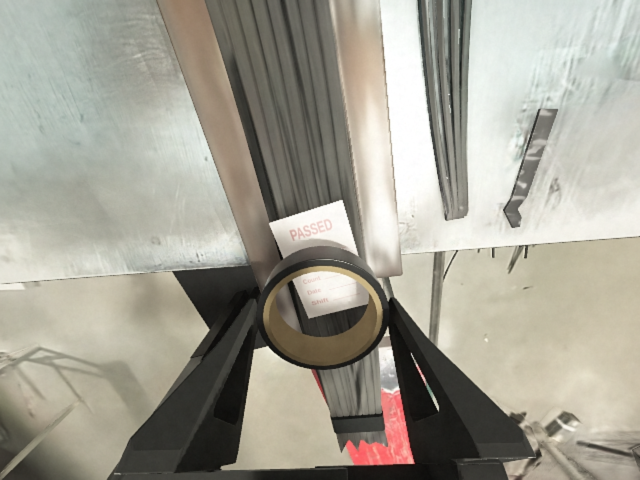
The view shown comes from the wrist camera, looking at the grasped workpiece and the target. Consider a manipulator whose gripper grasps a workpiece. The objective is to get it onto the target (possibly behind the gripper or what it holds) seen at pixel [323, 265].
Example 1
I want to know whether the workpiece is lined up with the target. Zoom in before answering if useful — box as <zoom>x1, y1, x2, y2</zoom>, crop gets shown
<zoom>180, 110, 470, 400</zoom>
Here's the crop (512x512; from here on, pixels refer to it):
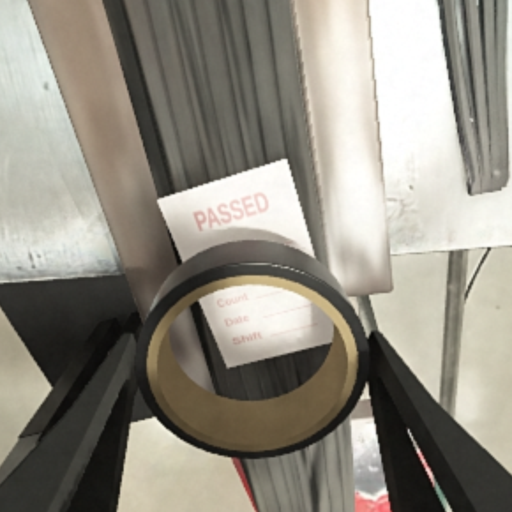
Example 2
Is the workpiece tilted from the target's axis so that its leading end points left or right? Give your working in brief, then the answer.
Leading end at [251, 334]
20 mm back along its center line: [252, 366]
If it were straight, that would be at [249, 368]
The difference has a component of 2.7 px right
At about 2.76 px/mm, that's 2.7 / 2.76 = 1.0 mm
Its rear end leans asin(1.0 / 20) = 3° that way, so its leading end points left
=> Left
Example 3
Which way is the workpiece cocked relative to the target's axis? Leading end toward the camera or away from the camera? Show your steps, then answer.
Leading end at [251, 334]
20 mm back along its center line: [252, 366]
If it were straight, that would be at [249, 368]
The difference has a component of 1.6 px toward the camera
At about 2.24 px/mm, that's 1.6 / 2.24 = 0.7 mm
Its rear end leans asin(0.7 / 20) = 2° that way, so its leading end points away from the camera
=> Away
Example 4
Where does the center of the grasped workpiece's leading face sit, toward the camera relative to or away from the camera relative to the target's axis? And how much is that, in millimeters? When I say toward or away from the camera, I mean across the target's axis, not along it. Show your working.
Leading end at [251, 334], target at [253, 275]
Gap along the axis ≈ 18.7 mm
Pushed straight on, it lands at [252, 309]
Its miss has a component of 34.6 px away from the camera
Scale that way ≈ 1.95 px/mm
Offset = 34.6 / 1.95 = 17.7 mm
=> Away, 17.7 mm
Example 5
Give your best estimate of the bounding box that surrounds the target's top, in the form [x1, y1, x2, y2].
[155, 158, 340, 369]
